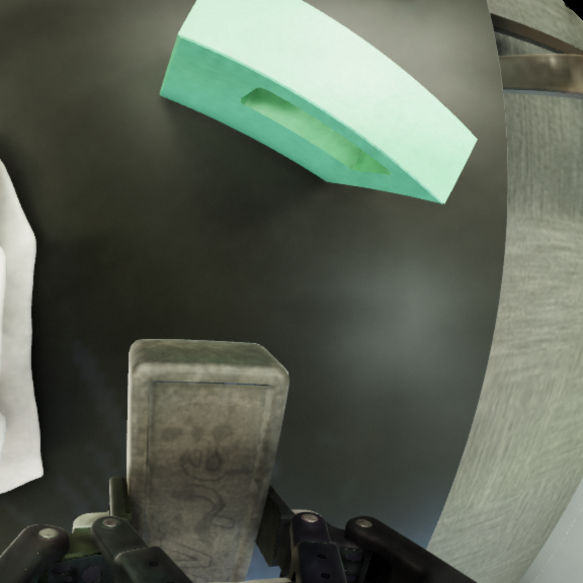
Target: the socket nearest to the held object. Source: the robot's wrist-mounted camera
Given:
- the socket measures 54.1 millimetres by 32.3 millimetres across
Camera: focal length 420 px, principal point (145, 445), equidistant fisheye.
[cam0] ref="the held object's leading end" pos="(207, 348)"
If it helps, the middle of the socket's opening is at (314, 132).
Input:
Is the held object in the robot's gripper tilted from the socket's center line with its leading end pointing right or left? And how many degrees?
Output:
Left, 22.4°
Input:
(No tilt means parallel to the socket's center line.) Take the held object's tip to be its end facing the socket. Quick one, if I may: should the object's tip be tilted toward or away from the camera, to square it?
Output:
Toward
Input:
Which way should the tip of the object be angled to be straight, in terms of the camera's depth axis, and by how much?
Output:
Toward the camera, 1.8°
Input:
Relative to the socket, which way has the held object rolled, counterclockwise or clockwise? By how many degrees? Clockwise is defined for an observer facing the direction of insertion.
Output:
Clockwise, 0.4°
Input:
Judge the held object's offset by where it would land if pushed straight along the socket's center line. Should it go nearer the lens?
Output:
No
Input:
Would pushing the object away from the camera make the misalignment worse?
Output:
No
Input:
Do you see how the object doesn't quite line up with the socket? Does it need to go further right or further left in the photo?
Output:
It needs to go further left.
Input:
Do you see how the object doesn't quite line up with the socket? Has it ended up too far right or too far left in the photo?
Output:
It's ended up too far right.
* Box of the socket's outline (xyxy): [236, 85, 395, 175]
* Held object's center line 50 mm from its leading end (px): (194, 476)
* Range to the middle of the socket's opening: 16.5 cm
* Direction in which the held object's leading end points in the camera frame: [0.03, -0.88, -0.48]
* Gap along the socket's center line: 86.0 mm
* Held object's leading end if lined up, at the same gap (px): (210, 329)
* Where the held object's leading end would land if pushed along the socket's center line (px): (330, 119)
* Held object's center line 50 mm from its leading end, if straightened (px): (147, 458)
